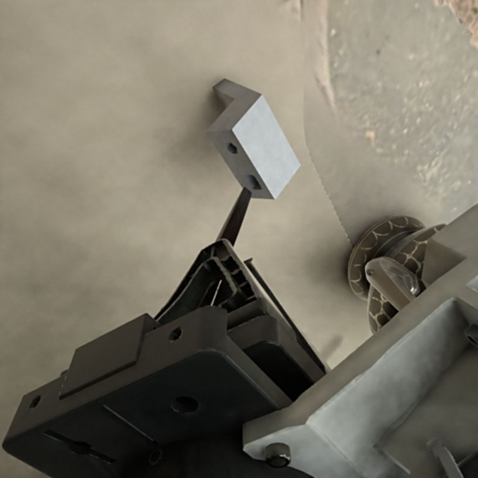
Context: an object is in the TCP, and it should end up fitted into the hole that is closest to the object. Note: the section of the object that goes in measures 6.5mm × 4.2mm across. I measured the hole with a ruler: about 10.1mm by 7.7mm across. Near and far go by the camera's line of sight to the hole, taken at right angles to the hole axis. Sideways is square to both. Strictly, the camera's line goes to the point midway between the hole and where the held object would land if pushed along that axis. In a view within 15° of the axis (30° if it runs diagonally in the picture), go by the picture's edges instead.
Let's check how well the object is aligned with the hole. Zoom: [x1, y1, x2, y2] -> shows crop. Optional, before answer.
[200, 130, 300, 230]
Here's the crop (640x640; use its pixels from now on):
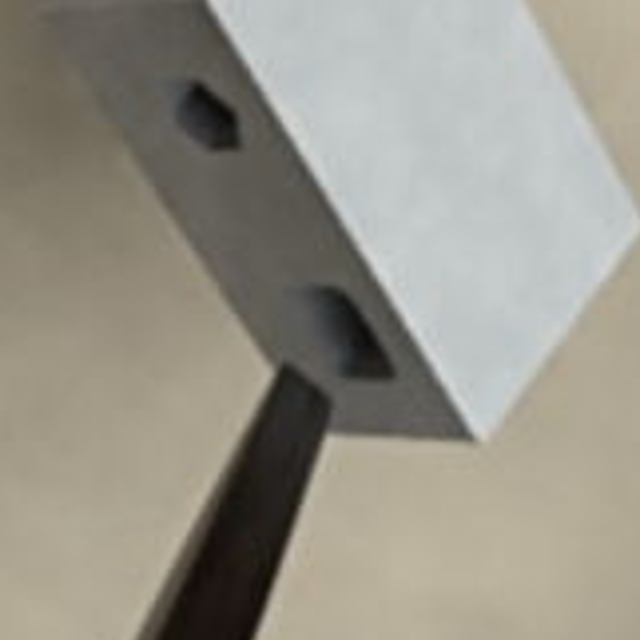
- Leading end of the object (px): [308, 382]
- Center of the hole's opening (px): [339, 333]
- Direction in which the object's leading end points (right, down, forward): [0.31, -0.75, 0.59]
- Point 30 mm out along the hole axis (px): [123, 608]
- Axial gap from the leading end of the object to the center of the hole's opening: 3.6 mm
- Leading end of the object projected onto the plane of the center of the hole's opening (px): [332, 350]
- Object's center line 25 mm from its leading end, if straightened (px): [129, 610]
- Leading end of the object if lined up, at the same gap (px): [314, 364]
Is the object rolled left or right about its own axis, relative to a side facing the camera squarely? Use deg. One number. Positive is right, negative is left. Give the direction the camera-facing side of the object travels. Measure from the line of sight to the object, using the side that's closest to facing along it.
+22
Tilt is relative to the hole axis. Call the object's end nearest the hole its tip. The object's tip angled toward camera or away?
away
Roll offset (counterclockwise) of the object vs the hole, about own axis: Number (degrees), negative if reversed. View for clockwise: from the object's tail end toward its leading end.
+21
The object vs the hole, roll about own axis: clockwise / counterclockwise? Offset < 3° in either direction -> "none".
Counterclockwise
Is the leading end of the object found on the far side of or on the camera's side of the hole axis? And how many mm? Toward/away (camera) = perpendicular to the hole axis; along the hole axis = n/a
Far side, 2.8 mm
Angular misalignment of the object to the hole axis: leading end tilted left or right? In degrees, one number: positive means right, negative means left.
-11
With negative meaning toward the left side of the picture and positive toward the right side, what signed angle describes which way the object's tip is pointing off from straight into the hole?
-11°
